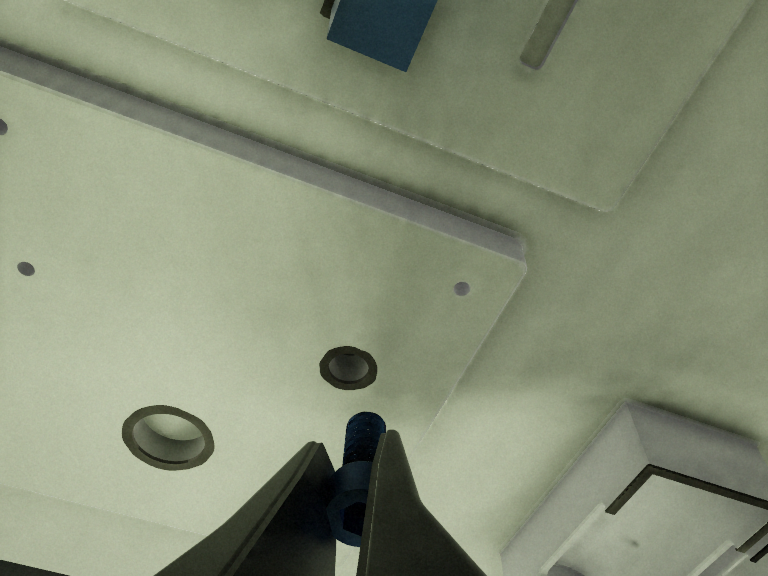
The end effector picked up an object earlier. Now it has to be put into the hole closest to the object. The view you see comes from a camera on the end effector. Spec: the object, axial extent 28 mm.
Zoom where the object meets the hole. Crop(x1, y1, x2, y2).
crop(230, 286, 520, 576)
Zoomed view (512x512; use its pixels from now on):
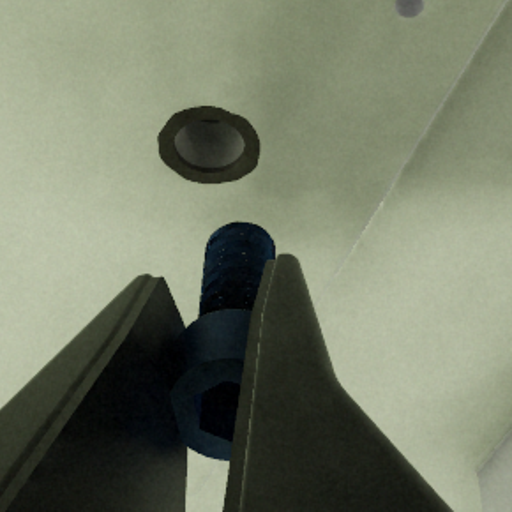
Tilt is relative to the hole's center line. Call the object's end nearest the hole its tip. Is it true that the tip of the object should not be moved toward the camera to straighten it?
No
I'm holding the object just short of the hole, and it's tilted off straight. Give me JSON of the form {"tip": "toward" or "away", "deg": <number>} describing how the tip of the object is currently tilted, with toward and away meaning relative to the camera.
{"tip": "away", "deg": 12}
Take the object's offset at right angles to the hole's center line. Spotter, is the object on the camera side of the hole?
No
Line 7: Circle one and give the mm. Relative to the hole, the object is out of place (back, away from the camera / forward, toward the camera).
Back, away from the camera, 5.0 mm
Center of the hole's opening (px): (209, 146)
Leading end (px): (240, 248)
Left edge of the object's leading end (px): (205, 246)
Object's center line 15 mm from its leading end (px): (235, 327)
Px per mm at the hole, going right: 8.0
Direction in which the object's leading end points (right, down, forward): [0.01, -0.38, 0.92]
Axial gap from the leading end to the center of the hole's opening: 12.2 mm
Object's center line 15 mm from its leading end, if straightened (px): (235, 349)
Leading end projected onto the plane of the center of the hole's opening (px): (243, 178)
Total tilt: 12°
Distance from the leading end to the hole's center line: 6.8 mm
